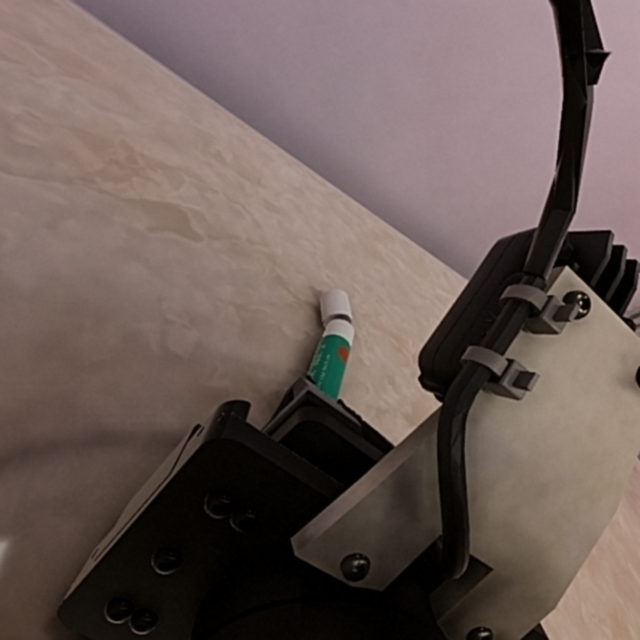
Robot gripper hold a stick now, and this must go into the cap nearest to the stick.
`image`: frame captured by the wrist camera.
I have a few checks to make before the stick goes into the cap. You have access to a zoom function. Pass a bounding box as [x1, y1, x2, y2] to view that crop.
[270, 250, 440, 420]
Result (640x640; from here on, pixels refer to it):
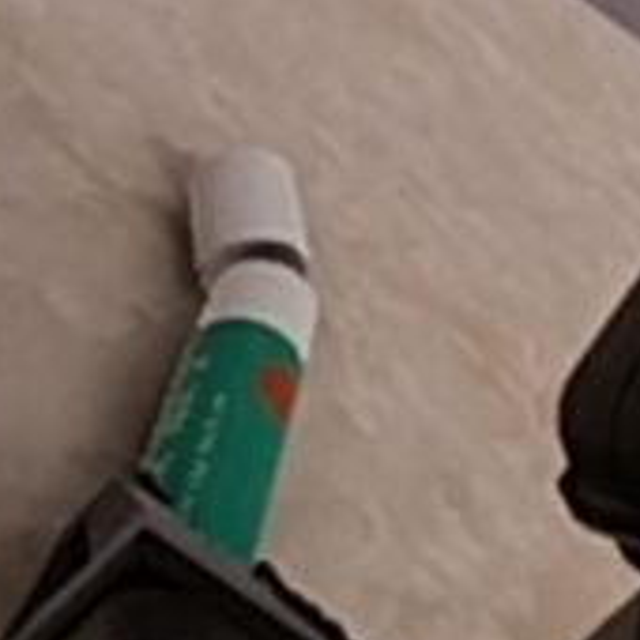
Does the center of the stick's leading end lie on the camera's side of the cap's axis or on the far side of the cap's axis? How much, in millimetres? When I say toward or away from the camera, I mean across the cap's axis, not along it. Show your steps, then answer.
Leading end at (265, 302), cap at (254, 274)
Gap along the axis ≈ 7.5 mm
Pushed straight in, it lands at (259, 268)
Its miss has a component of 5.4 px towards the camera
Scale that way ≈ 3.64 px/mm
Offset = 5.4 / 3.64 = 1.5 mm
=> Camera's side, 1.5 mm
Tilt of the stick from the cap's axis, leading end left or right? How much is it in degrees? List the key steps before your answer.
Leading end at (265, 302)
30 mm back along its center line: (226, 424)
If it were straight, that would be at (288, 456)
The difference has a component of 56.1 px left
At about 6.58 px/mm, that's 56.1 / 6.58 = 8.5 mm
Its rear end leans asin(8.5 / 30) = 16° that way, so its leading end points right
=> Right, 16 degrees
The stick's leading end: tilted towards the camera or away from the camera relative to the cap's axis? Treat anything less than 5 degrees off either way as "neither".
Away
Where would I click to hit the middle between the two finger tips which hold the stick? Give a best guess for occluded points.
(172, 569)
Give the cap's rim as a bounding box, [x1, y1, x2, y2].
[202, 240, 306, 307]
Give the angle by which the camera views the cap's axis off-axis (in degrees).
51 degrees
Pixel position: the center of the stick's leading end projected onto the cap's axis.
(259, 308)
